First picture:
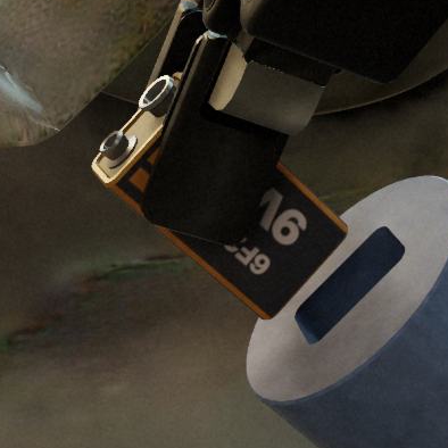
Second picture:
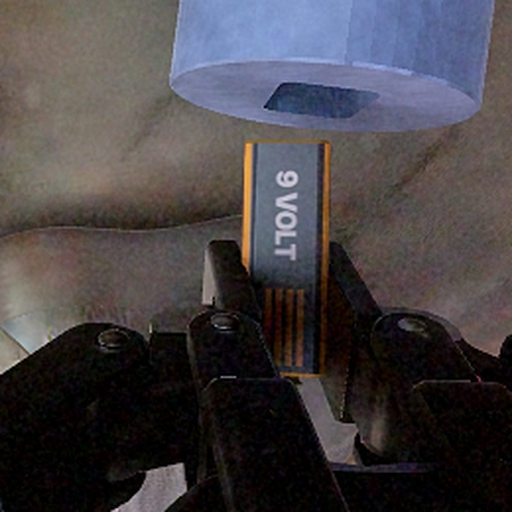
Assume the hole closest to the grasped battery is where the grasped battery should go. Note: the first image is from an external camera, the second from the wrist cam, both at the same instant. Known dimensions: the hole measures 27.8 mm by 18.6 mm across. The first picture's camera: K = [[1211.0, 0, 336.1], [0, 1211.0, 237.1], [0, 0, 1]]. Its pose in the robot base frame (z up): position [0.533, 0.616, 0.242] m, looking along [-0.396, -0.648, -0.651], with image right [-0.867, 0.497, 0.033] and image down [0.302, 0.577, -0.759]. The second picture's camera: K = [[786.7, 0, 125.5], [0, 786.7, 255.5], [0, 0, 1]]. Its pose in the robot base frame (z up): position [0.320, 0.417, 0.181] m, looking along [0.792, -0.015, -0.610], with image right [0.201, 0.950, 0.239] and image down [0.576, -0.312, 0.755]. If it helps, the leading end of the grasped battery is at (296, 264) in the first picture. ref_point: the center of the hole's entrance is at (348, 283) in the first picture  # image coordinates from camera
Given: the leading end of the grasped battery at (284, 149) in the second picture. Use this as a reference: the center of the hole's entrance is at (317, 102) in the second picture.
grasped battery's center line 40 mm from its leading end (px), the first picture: (161, 142)
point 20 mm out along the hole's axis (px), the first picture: (282, 222)
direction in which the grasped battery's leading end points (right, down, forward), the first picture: [0.63, 0.60, 0.50]
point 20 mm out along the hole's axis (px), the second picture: (304, 201)
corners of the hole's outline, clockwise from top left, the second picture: (282, 80), (384, 93), (347, 119), (261, 109)
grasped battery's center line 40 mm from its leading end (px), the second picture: (280, 343)
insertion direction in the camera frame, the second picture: [0.13, -0.99, 0.00]
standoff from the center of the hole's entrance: 9.4 mm
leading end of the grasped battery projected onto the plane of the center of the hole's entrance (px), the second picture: (290, 104)
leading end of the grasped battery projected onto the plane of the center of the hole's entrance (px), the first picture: (326, 292)
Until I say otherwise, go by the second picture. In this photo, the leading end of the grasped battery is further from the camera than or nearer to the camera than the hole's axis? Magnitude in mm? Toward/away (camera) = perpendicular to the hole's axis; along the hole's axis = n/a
further, 4.1 mm
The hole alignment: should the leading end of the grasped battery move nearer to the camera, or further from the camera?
nearer
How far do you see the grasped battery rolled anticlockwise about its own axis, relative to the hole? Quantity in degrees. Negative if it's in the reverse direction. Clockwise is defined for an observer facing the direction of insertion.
+6.8
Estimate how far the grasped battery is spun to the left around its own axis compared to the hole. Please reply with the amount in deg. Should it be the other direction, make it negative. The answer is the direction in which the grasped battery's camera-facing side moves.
+6.8
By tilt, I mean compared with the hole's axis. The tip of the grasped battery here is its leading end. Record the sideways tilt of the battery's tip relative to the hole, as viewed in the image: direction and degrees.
Left, 6.0°
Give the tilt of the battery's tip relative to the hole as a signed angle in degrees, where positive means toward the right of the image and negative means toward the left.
-6.0°
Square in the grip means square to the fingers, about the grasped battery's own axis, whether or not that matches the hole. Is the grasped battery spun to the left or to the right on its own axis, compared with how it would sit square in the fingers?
left
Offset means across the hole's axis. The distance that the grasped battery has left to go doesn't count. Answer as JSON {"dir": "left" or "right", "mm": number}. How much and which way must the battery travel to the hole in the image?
{"dir": "right", "mm": 5.3}
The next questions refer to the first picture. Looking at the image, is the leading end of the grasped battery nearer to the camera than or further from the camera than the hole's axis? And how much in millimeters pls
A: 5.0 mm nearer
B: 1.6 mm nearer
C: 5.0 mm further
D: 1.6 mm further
C
